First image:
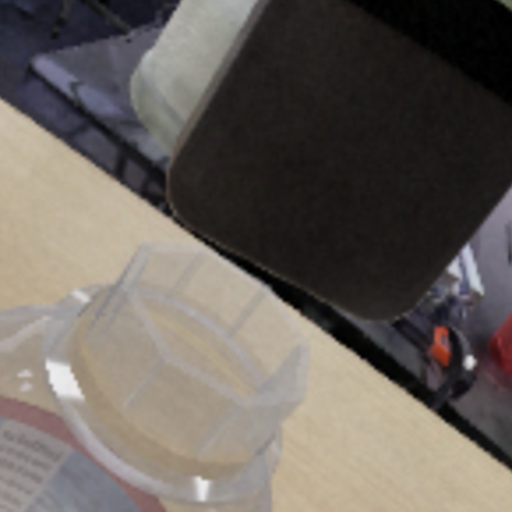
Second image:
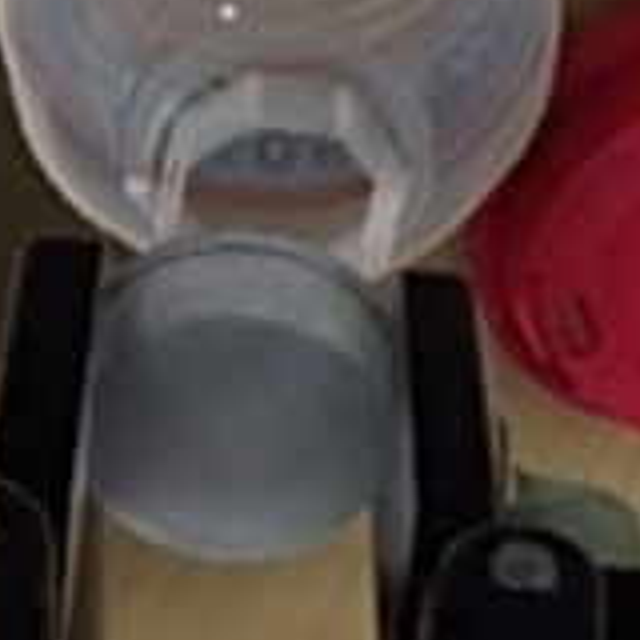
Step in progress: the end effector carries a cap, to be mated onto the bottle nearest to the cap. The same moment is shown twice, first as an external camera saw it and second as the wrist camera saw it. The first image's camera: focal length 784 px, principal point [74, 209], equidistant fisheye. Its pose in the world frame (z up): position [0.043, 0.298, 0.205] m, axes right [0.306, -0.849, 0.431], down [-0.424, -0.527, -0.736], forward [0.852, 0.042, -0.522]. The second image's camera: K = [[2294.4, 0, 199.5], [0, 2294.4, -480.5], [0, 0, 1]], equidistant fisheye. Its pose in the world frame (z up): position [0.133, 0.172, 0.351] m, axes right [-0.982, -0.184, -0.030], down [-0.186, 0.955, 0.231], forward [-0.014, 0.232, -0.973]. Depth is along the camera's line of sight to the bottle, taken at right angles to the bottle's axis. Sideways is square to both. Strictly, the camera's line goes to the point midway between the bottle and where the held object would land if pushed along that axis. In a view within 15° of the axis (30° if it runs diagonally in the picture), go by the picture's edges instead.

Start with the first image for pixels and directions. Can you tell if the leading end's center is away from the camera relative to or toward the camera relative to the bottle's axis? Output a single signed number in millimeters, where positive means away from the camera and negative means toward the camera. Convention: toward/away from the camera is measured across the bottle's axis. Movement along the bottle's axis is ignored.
1.3
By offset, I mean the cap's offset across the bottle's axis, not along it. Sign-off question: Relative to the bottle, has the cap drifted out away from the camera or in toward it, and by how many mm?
Out away from the camera, 1.3 mm
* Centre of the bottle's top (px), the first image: [222, 318]
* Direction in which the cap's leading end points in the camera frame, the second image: [0.04, -0.25, 0.97]
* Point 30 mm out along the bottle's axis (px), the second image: [278, 400]
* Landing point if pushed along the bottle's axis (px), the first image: [178, 275]
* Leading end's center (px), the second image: [238, 363]
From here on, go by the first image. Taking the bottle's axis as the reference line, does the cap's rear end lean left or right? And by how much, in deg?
Left, 1°
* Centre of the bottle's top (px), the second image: [278, 219]
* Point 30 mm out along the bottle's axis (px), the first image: [399, 82]
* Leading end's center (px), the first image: [263, 154]
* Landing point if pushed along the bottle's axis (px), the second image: [240, 267]
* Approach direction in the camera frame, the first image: [-0.43, 0.74, 0.52]
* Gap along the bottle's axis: 16.4 mm
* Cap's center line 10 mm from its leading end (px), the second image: [234, 428]
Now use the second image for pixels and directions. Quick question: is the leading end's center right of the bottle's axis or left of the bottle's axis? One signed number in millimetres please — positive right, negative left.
-3.5
